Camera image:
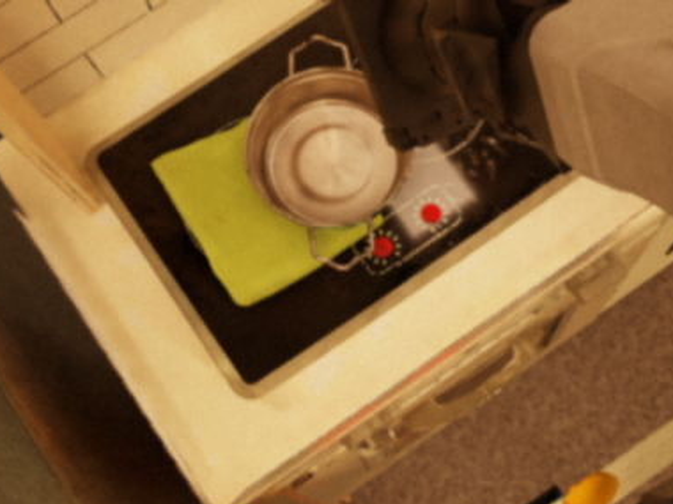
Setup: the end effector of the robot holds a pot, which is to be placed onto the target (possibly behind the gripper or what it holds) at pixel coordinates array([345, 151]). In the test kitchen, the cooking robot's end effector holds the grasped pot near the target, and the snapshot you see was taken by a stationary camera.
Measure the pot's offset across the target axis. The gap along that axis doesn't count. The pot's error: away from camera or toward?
Toward the camera.
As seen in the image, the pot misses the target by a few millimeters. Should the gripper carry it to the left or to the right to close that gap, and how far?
To the right, 8.7 mm
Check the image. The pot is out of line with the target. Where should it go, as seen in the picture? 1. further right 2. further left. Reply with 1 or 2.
1
